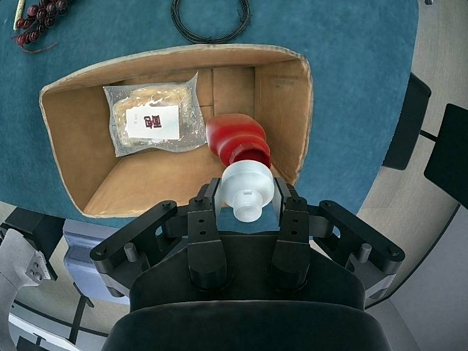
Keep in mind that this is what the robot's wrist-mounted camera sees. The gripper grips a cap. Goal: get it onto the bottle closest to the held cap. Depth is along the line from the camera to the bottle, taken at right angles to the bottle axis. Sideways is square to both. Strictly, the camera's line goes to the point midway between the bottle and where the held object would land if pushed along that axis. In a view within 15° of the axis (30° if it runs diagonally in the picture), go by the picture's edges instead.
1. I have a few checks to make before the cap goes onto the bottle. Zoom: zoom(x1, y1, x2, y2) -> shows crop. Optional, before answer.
zoom(180, 110, 310, 240)
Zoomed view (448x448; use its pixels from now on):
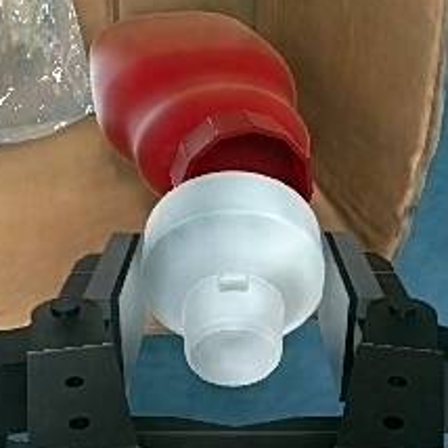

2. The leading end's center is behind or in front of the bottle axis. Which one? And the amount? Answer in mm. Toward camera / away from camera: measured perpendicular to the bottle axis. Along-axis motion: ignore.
1.7 mm behind

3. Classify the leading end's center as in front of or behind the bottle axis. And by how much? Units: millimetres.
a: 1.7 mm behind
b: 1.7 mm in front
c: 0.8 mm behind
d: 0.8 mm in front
a

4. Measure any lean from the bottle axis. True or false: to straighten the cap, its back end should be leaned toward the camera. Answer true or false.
true

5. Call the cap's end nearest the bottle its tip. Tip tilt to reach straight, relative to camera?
5.3° away from the camera.

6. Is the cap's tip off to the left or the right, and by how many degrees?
The right, 14.8°

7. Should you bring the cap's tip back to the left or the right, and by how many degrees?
The left, 14.8°
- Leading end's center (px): (232, 242)
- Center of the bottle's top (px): (247, 192)
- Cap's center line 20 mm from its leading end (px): (233, 303)
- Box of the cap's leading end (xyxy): [144, 169, 319, 304]
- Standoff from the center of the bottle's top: 15.3 mm
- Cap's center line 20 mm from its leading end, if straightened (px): (252, 289)
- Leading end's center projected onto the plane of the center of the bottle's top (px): (219, 213)
